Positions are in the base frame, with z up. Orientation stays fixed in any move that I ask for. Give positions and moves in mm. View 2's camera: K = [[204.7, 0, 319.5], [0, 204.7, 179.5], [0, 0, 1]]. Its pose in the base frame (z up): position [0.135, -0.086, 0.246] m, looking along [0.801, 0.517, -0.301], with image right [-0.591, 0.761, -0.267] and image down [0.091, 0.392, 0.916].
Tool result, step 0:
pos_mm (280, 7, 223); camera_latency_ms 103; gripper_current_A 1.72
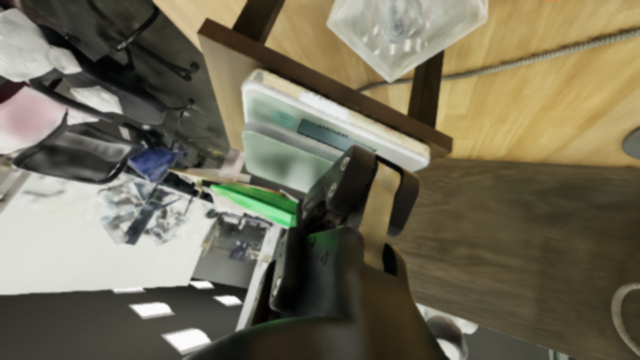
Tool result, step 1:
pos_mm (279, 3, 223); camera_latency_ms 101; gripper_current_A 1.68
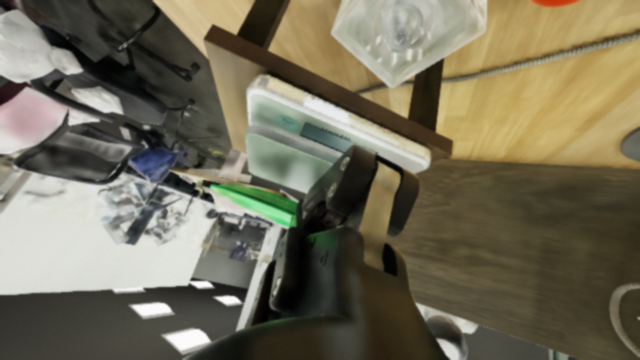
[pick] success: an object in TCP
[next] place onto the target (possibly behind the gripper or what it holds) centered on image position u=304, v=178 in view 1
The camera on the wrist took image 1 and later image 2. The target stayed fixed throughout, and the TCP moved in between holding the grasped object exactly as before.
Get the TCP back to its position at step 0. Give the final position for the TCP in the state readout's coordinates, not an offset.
(280, 7, 223)

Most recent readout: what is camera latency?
101 ms
